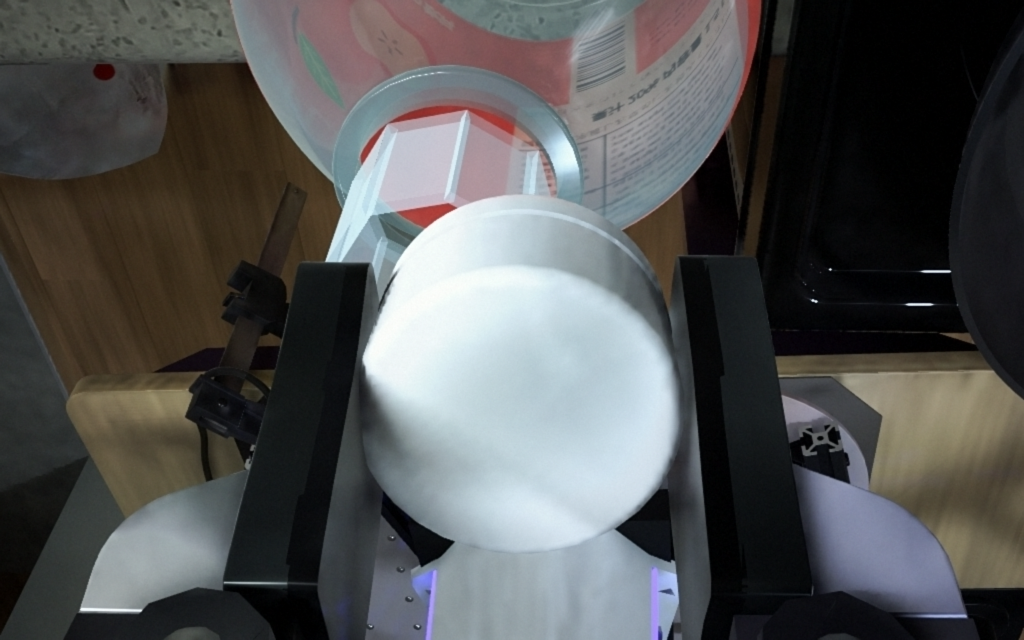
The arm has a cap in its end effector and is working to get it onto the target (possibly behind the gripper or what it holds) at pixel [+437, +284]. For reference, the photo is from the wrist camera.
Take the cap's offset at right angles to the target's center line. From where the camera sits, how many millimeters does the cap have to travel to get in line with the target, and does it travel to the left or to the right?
10.2 mm, to the left
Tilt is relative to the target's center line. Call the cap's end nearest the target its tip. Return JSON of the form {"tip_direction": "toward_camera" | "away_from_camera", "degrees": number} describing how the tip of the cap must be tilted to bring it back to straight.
{"tip_direction": "toward_camera", "degrees": 18}
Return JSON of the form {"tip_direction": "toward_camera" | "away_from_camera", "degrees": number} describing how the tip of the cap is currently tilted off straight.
{"tip_direction": "away_from_camera", "degrees": 18}
